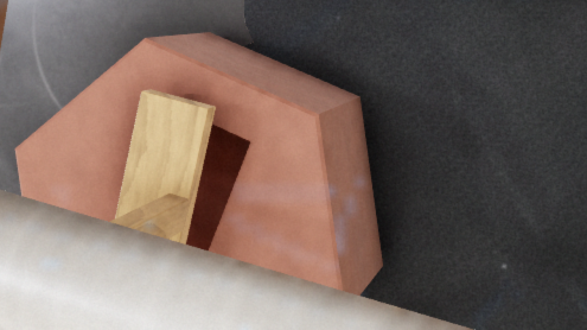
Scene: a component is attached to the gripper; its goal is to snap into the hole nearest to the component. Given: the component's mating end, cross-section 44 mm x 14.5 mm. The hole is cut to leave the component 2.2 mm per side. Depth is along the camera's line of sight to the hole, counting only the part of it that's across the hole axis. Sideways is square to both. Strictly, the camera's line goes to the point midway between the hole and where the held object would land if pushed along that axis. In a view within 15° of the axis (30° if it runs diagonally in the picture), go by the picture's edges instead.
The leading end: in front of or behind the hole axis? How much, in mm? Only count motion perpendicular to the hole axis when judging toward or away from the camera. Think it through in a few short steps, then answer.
Leading end at (160, 201), hole at (170, 227)
Gap along the axis ≈ 7.3 mm
Pushed straight in, it lands at (173, 195)
Its miss has a component of 16.7 px toward the viewer
Scale that way ≈ 4.33 px/mm
Offset = 16.7 / 4.33 = 3.9 mm
So: 3.9 mm in front
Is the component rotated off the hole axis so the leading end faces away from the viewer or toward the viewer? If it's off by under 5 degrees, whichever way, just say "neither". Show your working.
Leading end at (160, 201)
10 mm back along its center line: (142, 210)
If it were straight, that would be at (141, 210)
The difference has a component of 1.2 px toward the viewer
At about 4.62 px/mm, that's 1.2 / 4.62 = 0.3 mm
Its tail end leans asin(0.3 / 10) = 2° that way, so its leading end points away from the viewer
So: neither
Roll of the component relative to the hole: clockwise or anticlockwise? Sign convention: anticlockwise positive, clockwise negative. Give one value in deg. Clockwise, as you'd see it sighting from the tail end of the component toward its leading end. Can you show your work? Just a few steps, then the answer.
Across its leading end, its midline runs from (139, 302) to (182, 97)
Matched to the hole, that would run from (124, 296) to (198, 103)
So it's rolled about 9° anticlockwise
So: 9
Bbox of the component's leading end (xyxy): [107, 88, 216, 313]
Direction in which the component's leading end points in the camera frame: [0.32, -0.06, 0.95]
